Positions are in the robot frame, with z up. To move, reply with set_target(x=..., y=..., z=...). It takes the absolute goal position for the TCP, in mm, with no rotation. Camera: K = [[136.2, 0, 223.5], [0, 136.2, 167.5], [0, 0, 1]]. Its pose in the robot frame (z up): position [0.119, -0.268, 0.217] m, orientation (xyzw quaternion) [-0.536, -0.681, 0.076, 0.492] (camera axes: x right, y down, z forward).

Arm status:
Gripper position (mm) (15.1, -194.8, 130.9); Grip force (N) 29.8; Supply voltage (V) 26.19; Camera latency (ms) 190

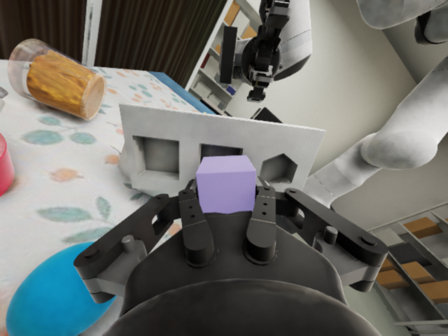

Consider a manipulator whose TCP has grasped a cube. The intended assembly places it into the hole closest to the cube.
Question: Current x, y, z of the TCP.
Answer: (15.1, -194.8, 130.9)
